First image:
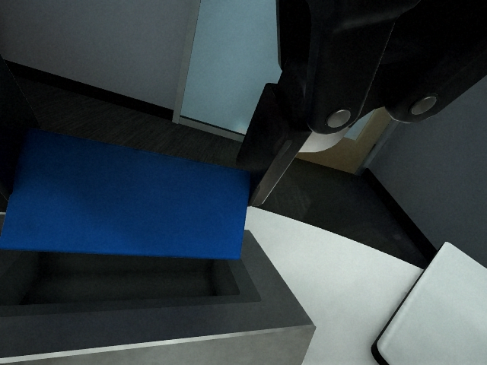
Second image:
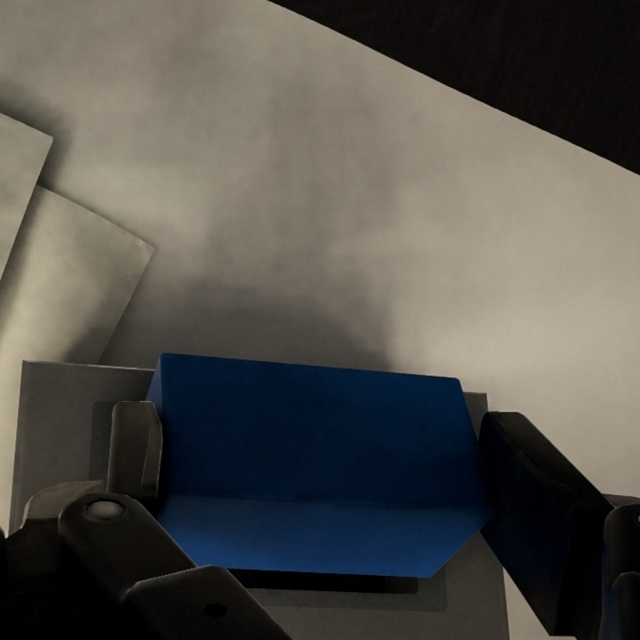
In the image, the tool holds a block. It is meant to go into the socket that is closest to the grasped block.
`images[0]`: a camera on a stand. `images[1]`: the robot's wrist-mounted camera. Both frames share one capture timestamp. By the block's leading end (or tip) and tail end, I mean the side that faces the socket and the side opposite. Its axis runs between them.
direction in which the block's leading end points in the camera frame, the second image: [-0.19, 0.62, 0.76]
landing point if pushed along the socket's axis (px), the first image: [137, 262]
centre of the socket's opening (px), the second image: [269, 505]
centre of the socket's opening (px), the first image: [137, 261]
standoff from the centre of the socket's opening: 6.6 mm
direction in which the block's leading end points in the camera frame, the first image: [-0.14, 0.99, -0.09]
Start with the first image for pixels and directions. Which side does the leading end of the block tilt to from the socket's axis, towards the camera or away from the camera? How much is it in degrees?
20 degrees towards
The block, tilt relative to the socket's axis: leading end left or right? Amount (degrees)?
2 degrees left
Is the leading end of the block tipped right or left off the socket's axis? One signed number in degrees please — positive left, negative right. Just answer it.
2
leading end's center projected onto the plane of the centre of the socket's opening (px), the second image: [270, 508]
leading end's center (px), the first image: [139, 245]
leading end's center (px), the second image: [279, 504]
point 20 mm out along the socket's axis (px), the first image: [145, 206]
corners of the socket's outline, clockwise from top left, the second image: [121, 417], [408, 436], [418, 594], [114, 583]
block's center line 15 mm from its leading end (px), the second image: [302, 467]
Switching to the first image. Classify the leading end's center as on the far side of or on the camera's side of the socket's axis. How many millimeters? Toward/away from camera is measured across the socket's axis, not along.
0.5 mm to the camera's side
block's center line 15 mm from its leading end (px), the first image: [148, 198]
